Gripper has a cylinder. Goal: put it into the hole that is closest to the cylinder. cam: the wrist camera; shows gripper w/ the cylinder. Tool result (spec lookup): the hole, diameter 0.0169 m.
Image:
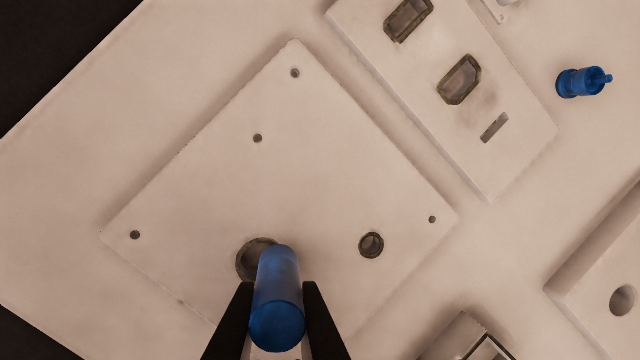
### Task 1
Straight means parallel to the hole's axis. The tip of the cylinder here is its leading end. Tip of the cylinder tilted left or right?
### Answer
Right
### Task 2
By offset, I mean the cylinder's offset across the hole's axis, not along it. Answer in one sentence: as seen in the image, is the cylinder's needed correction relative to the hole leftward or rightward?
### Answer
Its needed correction is leftward.
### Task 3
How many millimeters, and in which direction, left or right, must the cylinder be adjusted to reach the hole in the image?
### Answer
7 mm, left
